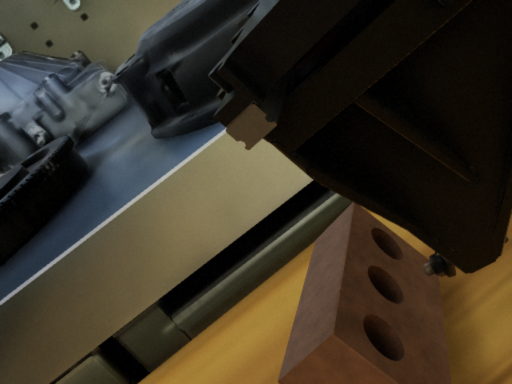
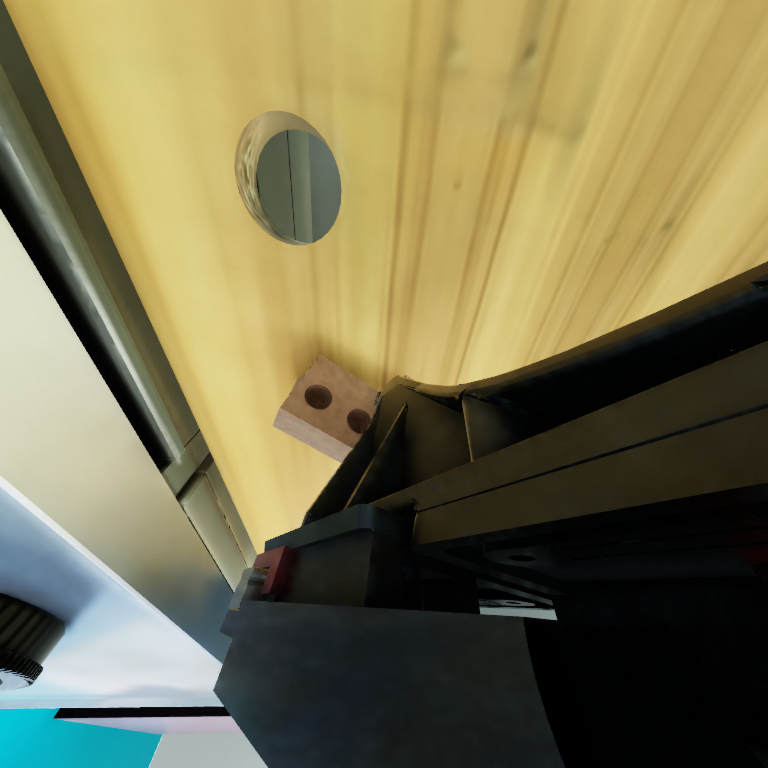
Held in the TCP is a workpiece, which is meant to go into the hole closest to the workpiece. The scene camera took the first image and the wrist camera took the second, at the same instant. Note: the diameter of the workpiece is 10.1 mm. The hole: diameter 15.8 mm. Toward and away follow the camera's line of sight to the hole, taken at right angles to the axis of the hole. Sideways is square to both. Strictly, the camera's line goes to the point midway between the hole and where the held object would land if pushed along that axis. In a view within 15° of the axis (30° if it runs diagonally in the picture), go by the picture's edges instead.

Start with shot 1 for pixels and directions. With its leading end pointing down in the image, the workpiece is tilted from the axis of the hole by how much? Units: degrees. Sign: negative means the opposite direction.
-15
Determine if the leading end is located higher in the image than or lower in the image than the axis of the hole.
lower
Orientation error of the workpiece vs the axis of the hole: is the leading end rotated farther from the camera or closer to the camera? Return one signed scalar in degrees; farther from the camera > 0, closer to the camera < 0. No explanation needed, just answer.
-1
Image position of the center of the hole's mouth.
(385, 284)
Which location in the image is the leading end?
(426, 270)
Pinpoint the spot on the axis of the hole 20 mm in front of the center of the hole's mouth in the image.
(427, 247)
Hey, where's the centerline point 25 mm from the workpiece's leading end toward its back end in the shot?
(499, 238)
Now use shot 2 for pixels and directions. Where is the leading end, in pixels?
(376, 406)
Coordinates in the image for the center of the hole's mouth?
(359, 420)
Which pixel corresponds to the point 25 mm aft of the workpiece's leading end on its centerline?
(405, 379)
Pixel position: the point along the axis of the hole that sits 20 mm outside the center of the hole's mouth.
(374, 406)
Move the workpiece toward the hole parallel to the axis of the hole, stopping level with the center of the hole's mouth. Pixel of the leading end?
(365, 416)
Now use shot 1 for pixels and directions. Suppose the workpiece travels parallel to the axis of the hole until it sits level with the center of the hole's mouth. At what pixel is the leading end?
(396, 296)
